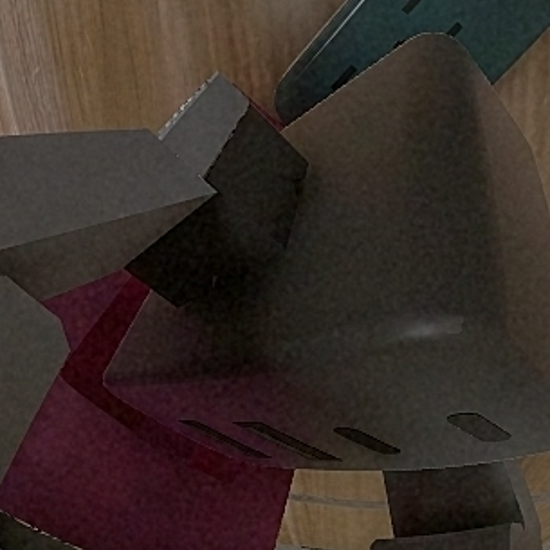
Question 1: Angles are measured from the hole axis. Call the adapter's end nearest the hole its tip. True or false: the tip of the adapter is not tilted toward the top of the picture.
False
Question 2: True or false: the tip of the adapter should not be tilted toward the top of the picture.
True
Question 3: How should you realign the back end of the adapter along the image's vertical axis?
Tilt it up
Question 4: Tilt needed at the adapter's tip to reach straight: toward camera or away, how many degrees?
Toward, 8°
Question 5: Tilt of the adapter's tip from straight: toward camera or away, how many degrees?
Away, 8°
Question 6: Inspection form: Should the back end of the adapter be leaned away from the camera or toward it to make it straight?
The back end should be leaned 8° away from the camera.
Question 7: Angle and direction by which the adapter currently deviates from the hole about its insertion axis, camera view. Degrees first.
6° counterclockwise
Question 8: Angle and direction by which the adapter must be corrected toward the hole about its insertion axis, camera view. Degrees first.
6° clockwise
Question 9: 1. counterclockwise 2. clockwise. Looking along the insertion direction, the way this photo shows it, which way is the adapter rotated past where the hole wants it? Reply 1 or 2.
1
